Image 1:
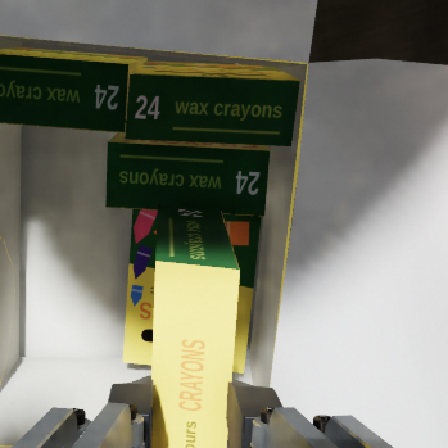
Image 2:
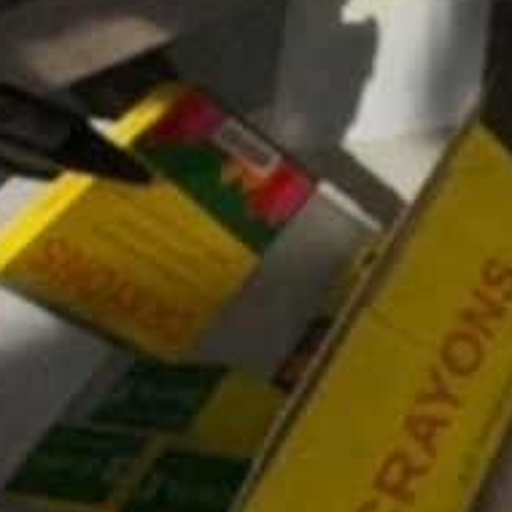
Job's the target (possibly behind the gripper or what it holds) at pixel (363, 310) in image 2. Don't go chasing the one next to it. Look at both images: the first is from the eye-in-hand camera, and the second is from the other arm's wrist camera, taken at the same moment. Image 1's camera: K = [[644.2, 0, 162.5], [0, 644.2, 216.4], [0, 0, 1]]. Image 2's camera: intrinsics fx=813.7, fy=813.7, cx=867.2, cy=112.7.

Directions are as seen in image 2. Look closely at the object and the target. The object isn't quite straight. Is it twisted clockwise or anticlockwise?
anticlockwise

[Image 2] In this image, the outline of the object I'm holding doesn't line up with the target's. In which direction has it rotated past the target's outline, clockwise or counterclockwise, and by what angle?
Counterclockwise, 2°.

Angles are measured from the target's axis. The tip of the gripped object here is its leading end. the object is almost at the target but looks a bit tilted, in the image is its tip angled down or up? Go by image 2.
its tip is angled down.

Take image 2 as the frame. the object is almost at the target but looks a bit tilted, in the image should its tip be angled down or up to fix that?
its tip should be angled up.

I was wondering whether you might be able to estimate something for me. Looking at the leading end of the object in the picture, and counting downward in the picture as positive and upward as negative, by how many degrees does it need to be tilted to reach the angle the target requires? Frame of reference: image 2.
-4°

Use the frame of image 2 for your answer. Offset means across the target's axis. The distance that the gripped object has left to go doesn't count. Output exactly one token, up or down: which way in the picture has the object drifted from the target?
down

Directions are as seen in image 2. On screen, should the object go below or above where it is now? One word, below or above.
above

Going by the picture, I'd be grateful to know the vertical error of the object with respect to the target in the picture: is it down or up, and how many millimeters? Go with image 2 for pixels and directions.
Down, 10.4 mm

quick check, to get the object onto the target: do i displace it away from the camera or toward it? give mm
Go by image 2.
away from the camera, 6.8 mm

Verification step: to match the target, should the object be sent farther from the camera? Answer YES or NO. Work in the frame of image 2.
YES

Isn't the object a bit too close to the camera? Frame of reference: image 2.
Yes
